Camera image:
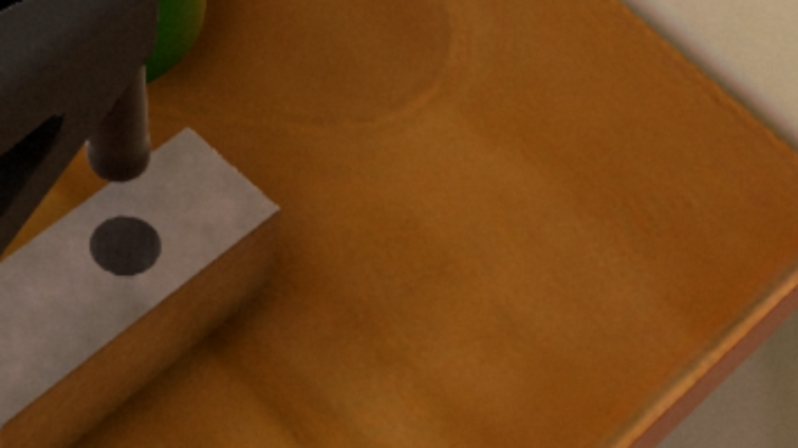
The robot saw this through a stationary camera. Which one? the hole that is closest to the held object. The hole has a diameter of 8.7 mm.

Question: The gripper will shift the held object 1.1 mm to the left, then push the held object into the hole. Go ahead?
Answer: No. That move goes the wrong way. Tilt the held object's upper end 3° to the right and 12° away from the viewer, pivoting on its leading end. Shift the held object 1.1 mm to the right. Then push it straight in.
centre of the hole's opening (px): [125, 245]
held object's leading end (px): [119, 155]
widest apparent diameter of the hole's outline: 72 px
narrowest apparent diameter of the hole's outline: 59 px
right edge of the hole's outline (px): [161, 247]
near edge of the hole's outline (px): [124, 276]
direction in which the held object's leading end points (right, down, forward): [-0.12, 0.31, 0.94]
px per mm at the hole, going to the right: 8.1
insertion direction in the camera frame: [-0.17, 0.49, 0.85]
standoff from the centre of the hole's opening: 19.1 mm
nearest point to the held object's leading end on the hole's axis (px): [129, 157]
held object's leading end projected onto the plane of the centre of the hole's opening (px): [116, 243]
